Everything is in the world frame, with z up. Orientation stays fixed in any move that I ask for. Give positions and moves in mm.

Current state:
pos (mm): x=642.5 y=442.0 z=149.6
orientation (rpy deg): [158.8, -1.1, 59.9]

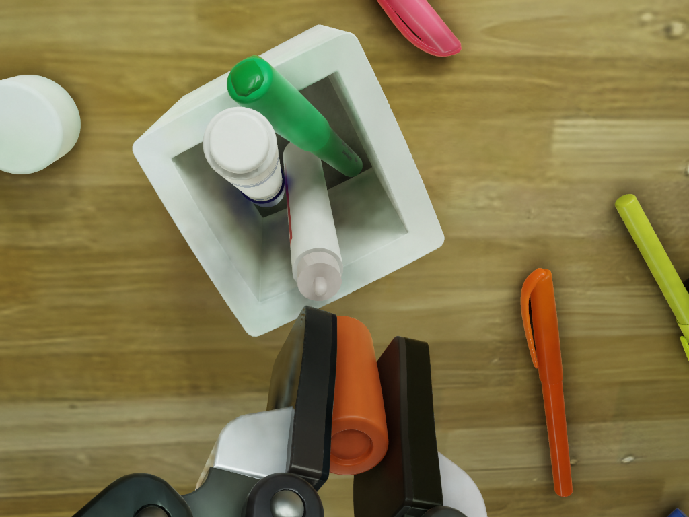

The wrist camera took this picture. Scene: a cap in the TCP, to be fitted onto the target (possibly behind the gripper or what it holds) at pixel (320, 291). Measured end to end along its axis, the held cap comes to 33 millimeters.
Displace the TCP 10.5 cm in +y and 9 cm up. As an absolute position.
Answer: x=642.5 y=547.0 z=239.6
